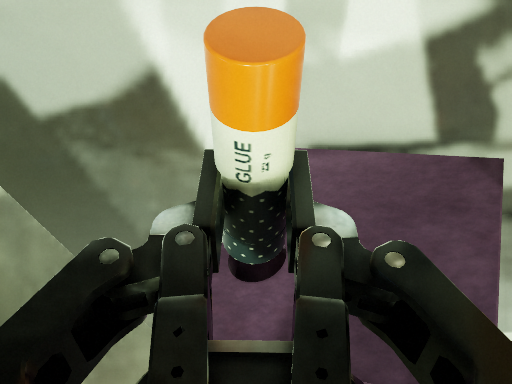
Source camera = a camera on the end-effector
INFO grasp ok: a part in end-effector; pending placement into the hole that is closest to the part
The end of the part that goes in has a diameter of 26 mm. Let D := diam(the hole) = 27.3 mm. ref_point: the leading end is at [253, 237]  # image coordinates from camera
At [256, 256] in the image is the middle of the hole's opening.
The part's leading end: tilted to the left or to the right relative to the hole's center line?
left

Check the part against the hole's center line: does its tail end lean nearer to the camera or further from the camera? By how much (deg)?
11° nearer

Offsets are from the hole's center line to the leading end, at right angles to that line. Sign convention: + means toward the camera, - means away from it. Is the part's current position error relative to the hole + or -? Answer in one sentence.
The error is +.

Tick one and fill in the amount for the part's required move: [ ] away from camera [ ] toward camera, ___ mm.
Away from camera, 7 mm

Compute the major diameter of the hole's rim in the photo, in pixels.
60

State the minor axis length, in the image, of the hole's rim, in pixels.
47

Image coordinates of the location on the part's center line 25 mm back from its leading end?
[253, 200]

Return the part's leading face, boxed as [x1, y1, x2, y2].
[222, 211, 285, 265]

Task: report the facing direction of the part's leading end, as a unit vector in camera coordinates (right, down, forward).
[0.01, 0.62, 0.78]

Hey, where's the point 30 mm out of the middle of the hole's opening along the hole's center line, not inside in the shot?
[238, 213]

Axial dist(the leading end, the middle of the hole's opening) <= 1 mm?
no

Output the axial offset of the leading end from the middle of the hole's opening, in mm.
21

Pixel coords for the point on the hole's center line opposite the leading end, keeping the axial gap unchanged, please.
[244, 227]

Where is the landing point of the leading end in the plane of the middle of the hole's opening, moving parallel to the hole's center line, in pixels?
[265, 266]

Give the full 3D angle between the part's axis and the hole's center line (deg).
16

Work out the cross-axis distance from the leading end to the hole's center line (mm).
8
